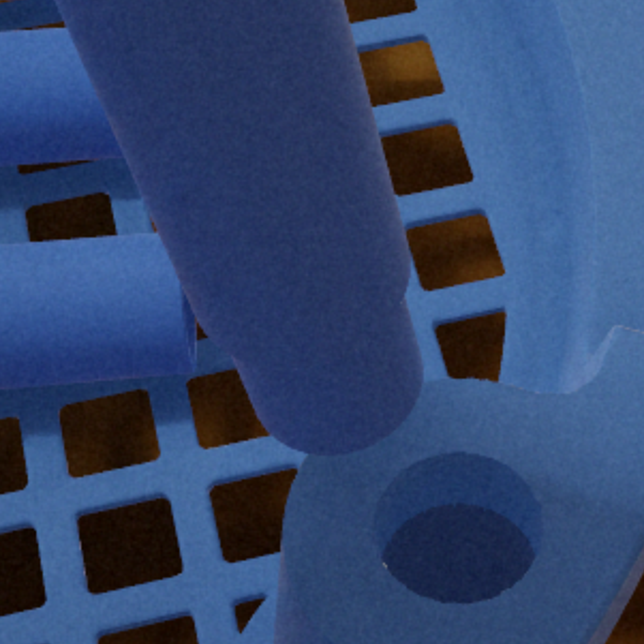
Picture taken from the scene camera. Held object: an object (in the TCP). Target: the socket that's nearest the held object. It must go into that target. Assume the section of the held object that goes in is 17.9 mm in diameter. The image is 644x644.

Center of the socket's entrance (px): (458, 525)
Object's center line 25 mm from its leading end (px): (290, 245)

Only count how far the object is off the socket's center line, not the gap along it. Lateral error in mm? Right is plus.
-12.1 mm

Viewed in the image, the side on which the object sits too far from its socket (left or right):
Left
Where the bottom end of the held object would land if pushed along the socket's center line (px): (348, 485)

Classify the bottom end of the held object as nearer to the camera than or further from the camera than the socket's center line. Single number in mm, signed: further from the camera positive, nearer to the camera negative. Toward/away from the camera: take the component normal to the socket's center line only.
5.8

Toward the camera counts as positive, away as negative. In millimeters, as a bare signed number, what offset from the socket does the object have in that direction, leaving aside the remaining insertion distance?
-5.8
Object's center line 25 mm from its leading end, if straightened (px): (325, 241)
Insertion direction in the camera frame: [-0.02, 0.57, 0.82]
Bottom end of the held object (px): (338, 384)

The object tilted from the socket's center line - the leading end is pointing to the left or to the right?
Right

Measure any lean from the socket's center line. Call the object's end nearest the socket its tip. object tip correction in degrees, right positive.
-8
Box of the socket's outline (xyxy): [374, 452, 543, 603]
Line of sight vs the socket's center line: 28 deg

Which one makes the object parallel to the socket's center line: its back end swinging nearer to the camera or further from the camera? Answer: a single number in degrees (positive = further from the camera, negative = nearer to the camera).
0
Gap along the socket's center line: 21.5 mm
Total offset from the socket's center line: 13.4 mm
